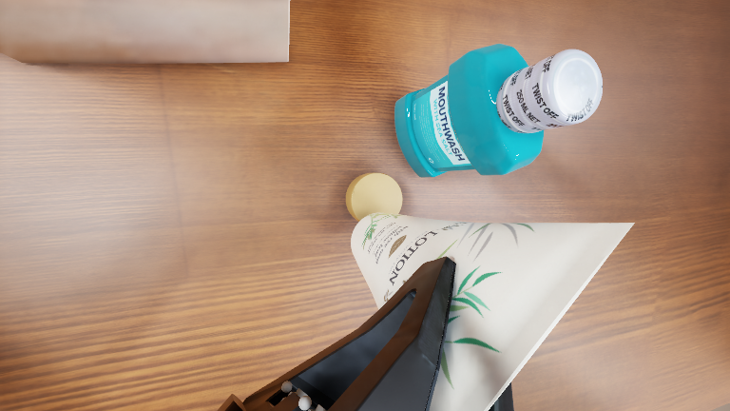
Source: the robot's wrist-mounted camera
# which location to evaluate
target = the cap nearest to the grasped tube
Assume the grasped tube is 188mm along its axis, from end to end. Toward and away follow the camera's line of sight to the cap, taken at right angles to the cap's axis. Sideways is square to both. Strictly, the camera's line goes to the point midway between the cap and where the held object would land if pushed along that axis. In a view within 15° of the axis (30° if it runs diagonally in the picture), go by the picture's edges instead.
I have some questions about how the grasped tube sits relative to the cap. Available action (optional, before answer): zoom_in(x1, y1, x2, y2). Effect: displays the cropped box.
zoom_in(300, 60, 610, 370)
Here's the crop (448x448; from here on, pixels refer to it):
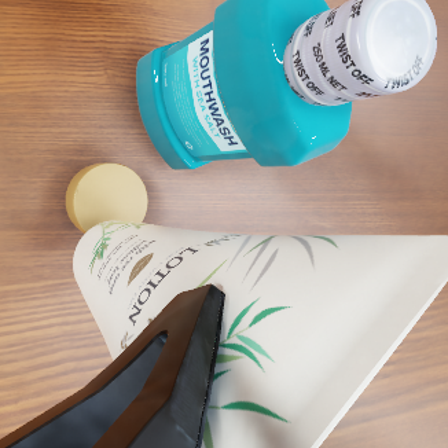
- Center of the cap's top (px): [111, 202]
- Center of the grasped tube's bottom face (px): [114, 262]
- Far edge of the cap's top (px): [145, 216]
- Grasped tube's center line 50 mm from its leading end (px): [137, 277]
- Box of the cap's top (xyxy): [73, 162, 148, 241]
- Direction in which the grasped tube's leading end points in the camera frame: [-0.16, -0.02, 0.99]

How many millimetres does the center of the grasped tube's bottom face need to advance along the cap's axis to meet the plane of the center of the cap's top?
Can't tell exactly from this far: about 6 to 34 mm. A closer look would help.
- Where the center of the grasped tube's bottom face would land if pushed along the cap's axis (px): [106, 257]

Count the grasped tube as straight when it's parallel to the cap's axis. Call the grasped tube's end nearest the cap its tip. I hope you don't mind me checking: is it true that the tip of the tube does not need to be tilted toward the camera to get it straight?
No

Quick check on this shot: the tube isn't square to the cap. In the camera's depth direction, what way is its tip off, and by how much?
Away from the camera, 6°
